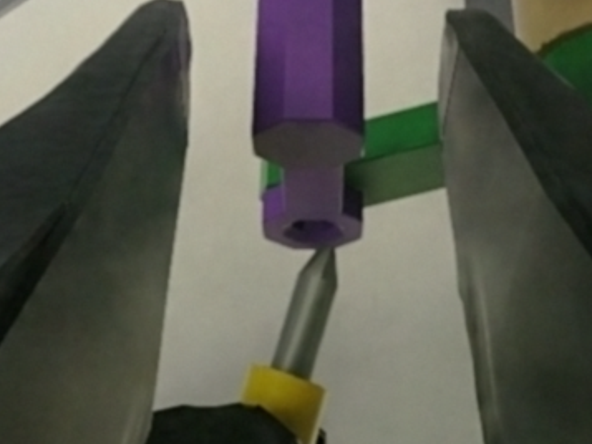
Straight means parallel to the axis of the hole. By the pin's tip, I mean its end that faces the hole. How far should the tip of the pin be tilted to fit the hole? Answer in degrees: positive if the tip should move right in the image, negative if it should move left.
-17°
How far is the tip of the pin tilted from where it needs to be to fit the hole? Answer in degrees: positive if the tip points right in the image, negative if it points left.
+17°
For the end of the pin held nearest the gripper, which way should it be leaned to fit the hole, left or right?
right
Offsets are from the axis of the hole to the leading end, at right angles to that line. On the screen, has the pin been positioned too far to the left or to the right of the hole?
It has been positioned too far to the right.
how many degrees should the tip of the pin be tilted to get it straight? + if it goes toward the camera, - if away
-12°
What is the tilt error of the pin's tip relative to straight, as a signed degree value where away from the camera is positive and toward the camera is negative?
-12°
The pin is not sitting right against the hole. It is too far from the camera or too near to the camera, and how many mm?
Too far from the camera, by 1.2 mm.
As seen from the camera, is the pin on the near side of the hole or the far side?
far
